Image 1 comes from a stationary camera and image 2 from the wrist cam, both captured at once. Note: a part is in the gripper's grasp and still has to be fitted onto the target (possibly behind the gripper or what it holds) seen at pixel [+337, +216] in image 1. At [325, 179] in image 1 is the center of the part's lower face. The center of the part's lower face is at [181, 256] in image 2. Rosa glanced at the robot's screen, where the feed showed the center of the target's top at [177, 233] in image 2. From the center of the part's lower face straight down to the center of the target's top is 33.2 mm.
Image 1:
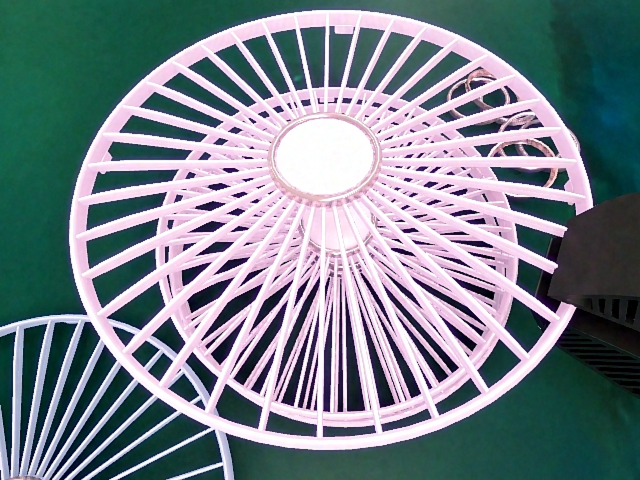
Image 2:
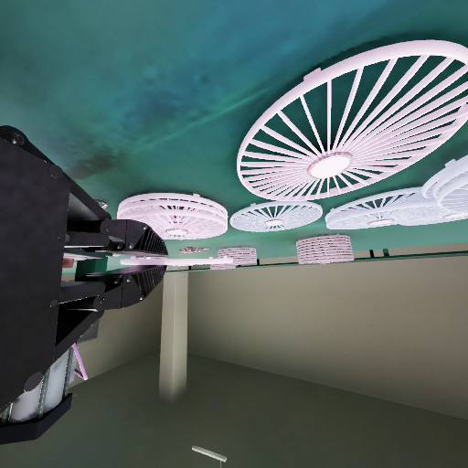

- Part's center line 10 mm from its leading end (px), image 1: [324, 157]
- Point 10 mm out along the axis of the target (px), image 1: [338, 204]
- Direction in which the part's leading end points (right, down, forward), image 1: [0.04, 0.46, 0.89]
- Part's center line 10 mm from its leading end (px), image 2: [181, 264]
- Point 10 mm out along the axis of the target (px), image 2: [177, 240]
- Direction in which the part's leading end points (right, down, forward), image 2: [-0.01, -0.99, 0.14]
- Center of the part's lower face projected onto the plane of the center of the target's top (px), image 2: [182, 233]
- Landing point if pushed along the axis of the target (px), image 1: [323, 226]
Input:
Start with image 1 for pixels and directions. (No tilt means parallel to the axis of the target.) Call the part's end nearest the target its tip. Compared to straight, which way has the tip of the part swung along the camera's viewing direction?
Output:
Toward the camera
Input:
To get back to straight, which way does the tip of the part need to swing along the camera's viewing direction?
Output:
Away from the camera
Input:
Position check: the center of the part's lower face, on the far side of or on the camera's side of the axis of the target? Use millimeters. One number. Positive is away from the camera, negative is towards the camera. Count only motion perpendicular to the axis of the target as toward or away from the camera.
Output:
-4.6
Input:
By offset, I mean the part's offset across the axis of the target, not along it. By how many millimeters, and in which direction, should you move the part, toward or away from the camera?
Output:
4.6 mm away from the camera
